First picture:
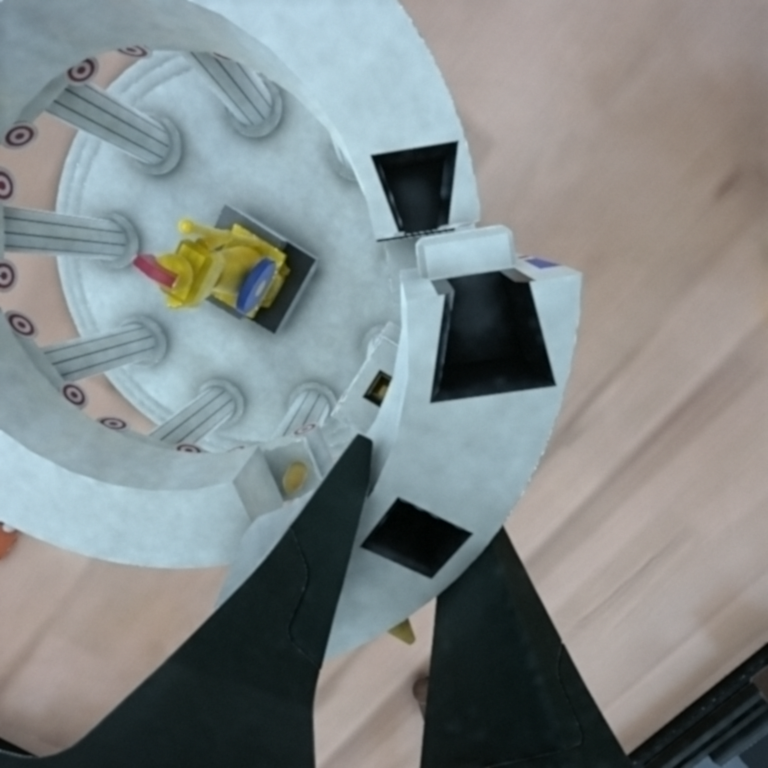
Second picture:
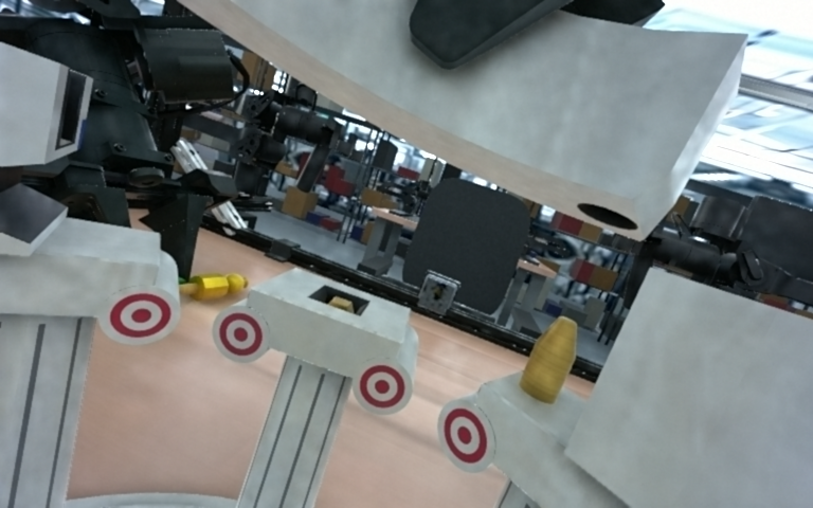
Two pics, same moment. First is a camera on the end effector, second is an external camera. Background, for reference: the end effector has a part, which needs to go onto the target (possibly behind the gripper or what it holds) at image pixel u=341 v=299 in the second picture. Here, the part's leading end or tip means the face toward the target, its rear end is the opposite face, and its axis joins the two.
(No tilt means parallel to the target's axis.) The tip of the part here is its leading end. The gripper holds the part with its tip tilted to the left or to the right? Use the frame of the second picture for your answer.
The tip is tilted to the left.

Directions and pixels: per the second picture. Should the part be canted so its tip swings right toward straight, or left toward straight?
Right

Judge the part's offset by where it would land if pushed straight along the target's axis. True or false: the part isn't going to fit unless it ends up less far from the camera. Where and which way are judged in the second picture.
True

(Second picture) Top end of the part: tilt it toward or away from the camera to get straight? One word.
toward

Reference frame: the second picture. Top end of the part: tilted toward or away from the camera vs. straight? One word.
away

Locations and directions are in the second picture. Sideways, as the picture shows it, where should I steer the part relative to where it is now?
Further left
